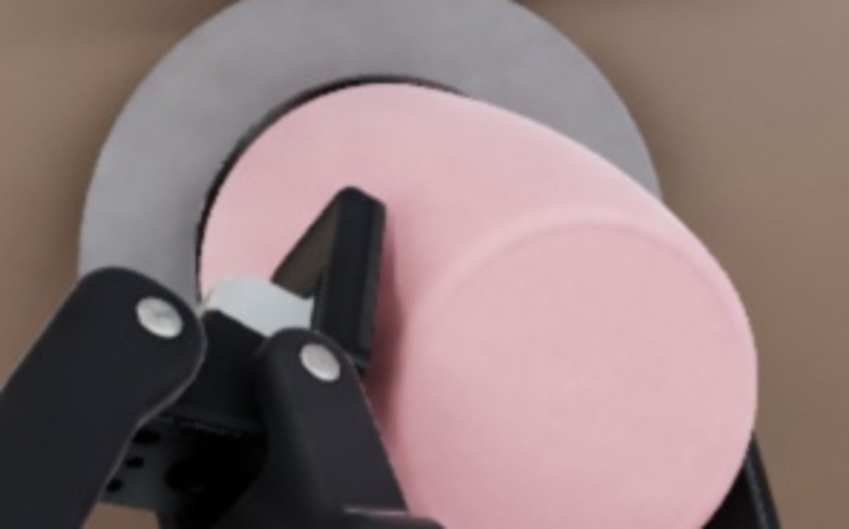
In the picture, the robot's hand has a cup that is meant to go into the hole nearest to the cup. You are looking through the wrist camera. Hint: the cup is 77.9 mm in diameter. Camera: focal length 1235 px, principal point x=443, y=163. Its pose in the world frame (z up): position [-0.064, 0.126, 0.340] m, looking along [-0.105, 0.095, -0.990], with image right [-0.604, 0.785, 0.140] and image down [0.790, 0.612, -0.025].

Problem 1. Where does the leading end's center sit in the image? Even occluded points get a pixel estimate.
x=386, y=268
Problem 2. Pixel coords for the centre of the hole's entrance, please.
x=383, y=261
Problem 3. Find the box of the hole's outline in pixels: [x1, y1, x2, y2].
[192, 74, 567, 450]
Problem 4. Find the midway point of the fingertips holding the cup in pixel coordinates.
x=516, y=326
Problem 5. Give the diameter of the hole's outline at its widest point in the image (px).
378 px
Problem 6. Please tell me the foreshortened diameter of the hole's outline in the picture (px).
372 px
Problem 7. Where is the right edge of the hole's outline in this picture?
x=567, y=260
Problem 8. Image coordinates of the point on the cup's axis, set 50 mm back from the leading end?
x=457, y=317
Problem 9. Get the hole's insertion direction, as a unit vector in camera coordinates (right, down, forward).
[-0.14, 0.02, 0.99]
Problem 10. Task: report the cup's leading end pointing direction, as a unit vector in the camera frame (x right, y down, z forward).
[-0.29, -0.09, 0.95]
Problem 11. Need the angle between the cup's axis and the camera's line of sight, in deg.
17 deg
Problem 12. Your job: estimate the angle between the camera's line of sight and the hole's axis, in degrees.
6 deg
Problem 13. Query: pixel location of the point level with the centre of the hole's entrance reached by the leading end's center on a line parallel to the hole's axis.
x=381, y=264
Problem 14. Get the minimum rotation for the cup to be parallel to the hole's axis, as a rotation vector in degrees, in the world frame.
[11, 0, 0]
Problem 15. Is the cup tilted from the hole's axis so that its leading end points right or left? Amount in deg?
left, 9 deg
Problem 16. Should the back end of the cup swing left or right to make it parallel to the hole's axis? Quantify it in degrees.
left, 9 deg
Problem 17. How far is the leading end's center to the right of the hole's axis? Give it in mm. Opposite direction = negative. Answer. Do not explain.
-0.6
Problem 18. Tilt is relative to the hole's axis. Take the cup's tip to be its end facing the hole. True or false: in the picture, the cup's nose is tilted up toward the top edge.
True
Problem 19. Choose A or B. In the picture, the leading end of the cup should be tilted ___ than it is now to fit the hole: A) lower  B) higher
A
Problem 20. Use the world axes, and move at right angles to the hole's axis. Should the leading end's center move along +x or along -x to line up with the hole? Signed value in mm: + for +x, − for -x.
-0.9
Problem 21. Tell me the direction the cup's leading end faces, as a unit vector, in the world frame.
[0.00, -0.19, -0.98]
